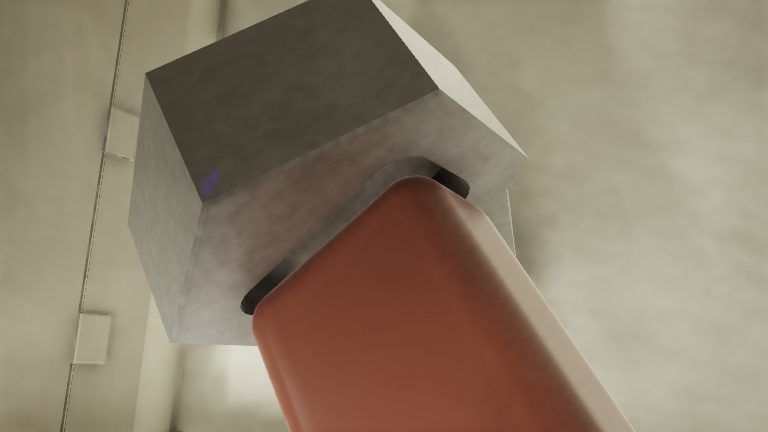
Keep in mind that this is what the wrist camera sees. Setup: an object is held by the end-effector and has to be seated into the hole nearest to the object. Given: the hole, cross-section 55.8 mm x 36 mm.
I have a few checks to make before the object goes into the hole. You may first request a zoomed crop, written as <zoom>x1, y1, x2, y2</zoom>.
<zoom>200, 42, 590, 432</zoom>
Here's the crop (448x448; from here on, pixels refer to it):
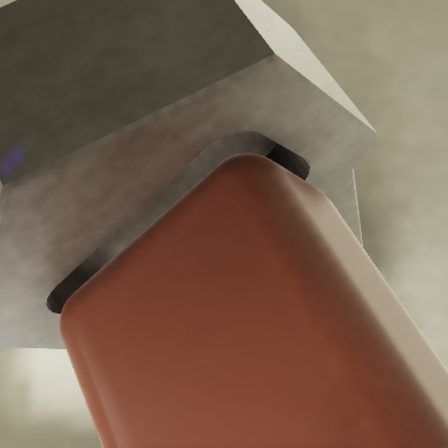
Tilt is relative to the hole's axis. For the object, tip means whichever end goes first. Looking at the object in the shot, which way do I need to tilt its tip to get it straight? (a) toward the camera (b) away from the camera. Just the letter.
a
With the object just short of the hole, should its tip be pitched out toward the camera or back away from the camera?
Out toward the camera
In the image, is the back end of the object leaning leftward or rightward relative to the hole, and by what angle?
Leftward, 1.8°
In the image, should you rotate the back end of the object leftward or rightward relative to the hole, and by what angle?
Rightward, 1.8°
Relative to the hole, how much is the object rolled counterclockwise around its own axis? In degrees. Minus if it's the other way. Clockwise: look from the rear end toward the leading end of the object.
-0.9
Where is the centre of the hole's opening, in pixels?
(181, 236)
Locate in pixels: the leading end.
(184, 241)
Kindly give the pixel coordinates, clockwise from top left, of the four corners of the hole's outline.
(29, 311), (236, 119), (322, 168), (142, 321)
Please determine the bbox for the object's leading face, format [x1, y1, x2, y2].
[56, 142, 305, 318]
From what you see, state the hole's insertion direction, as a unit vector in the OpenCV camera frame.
[-0.46, -0.75, 0.48]
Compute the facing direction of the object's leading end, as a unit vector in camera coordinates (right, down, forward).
[-0.42, -0.73, 0.53]
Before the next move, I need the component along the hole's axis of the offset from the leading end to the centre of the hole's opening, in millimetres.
0.8
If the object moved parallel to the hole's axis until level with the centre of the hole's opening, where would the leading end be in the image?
(182, 238)
